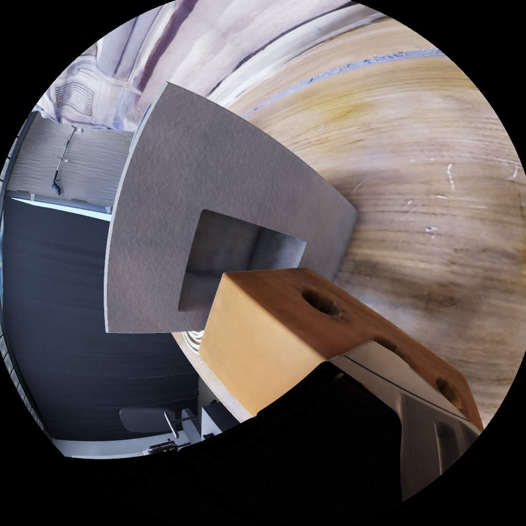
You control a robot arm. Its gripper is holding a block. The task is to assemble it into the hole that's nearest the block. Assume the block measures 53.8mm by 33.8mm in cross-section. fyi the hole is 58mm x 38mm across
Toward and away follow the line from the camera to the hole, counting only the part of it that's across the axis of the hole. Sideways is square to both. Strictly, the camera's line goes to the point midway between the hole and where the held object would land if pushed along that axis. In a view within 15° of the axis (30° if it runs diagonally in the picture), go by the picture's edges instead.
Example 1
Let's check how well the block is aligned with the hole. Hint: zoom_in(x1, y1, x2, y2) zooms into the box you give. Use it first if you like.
zoom_in(100, 140, 370, 410)
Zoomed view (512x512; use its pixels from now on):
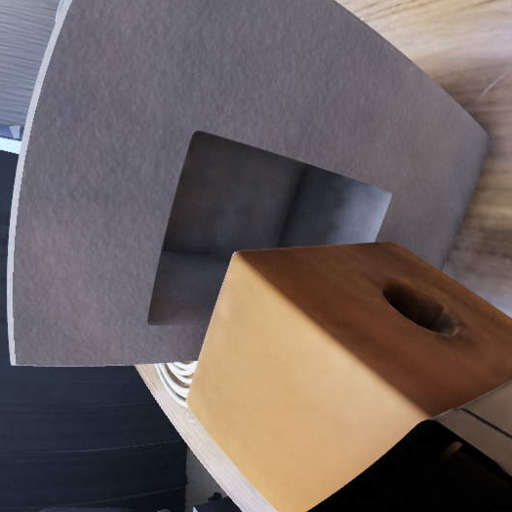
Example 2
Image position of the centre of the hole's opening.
[289, 249]
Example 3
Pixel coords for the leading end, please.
[303, 310]
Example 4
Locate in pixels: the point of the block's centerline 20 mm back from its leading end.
[374, 370]
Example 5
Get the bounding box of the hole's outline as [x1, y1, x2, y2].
[146, 129, 393, 325]
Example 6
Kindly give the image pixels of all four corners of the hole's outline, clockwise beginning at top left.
[194, 129], [393, 193], [344, 316], [146, 325]
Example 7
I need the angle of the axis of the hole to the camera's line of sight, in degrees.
44.1°
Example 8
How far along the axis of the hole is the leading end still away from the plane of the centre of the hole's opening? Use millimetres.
9.2 mm
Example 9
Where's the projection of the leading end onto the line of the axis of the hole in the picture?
[315, 266]
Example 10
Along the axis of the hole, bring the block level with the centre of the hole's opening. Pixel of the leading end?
[279, 290]
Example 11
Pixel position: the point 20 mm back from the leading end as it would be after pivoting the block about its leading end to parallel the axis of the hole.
[369, 364]
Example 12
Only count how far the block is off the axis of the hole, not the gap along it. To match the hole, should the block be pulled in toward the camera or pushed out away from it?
Pulled in
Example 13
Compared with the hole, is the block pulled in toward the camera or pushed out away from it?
Pushed out
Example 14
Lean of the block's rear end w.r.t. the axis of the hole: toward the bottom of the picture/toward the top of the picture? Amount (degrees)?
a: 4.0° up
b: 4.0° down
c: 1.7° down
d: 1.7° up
c
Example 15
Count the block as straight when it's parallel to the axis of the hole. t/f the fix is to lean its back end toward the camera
true
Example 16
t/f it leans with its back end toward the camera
false
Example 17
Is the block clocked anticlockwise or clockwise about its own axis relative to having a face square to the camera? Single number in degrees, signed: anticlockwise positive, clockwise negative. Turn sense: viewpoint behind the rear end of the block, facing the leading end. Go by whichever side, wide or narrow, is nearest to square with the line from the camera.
33.0
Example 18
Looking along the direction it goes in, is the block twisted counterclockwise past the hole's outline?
Yes.
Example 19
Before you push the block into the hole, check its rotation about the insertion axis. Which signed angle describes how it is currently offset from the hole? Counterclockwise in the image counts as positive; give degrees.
+2.7°
